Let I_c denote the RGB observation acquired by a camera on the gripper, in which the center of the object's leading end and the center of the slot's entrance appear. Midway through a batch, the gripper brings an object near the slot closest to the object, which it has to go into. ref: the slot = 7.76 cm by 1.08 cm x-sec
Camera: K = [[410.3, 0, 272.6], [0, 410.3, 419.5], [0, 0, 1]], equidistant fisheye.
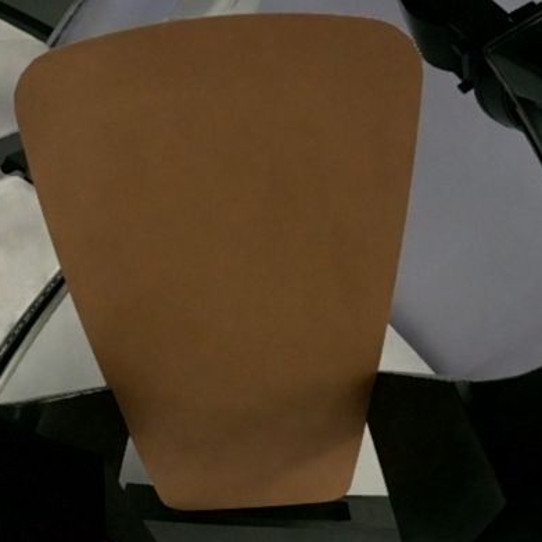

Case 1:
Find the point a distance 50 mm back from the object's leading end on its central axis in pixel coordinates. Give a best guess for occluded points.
[247, 421]
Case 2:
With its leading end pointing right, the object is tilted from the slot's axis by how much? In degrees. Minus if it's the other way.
8
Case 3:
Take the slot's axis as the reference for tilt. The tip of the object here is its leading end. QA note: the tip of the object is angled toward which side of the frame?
Right
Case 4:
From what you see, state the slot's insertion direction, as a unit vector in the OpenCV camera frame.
[-0.14, 0.74, 0.66]
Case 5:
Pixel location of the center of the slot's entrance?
[264, 508]
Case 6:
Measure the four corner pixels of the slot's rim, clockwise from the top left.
[176, 493], [347, 501], [351, 520], [174, 513]
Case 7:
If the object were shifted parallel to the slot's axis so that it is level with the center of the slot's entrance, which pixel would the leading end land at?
[254, 509]
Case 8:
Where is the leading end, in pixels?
[256, 497]
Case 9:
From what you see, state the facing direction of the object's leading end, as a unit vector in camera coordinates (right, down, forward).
[0.03, 0.64, 0.77]
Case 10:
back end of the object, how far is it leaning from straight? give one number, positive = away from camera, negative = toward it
-10°
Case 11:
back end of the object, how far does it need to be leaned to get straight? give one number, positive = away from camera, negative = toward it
+10°
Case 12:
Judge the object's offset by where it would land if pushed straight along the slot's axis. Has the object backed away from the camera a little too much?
No
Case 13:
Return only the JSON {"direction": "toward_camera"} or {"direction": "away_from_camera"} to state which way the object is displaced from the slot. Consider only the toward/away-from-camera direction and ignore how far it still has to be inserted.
{"direction": "toward_camera"}
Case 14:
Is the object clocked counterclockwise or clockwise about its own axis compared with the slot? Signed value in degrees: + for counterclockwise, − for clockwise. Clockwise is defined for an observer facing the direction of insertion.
1
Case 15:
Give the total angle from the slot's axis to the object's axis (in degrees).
13 deg
